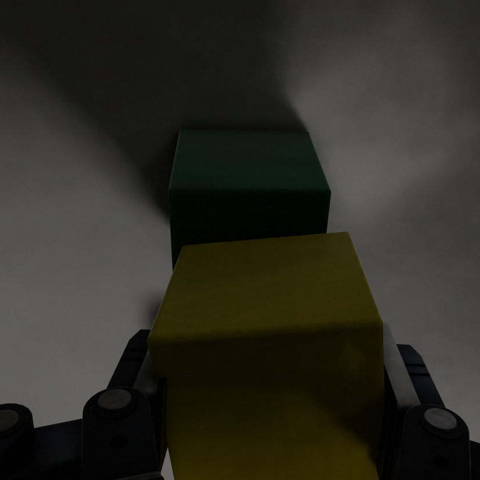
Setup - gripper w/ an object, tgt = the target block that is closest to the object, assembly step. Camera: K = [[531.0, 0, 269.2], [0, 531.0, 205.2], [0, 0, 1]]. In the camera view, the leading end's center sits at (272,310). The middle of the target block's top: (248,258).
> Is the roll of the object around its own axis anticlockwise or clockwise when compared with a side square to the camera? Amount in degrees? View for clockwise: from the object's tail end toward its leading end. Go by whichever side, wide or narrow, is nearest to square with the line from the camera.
anticlockwise, 5°
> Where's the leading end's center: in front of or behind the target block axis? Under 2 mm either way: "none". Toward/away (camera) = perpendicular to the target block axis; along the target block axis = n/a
behind
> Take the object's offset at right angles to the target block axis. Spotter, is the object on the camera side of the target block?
No
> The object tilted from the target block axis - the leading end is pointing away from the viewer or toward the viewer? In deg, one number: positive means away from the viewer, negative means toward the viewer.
11
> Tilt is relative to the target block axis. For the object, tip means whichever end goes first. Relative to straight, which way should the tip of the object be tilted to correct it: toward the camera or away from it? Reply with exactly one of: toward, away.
toward
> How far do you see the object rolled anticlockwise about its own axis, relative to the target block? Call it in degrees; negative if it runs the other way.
8
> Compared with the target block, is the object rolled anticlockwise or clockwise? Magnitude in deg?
anticlockwise, 8°
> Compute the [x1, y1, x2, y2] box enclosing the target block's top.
[166, 189, 332, 318]
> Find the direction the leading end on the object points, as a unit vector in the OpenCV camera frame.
[0.00, -0.33, 0.94]
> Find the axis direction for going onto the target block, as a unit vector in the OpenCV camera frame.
[-0.08, -0.49, 0.87]
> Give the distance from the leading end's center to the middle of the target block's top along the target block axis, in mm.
14.6 mm
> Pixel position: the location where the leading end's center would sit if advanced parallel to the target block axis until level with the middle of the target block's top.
(269,281)
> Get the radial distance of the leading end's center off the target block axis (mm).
11.9 mm
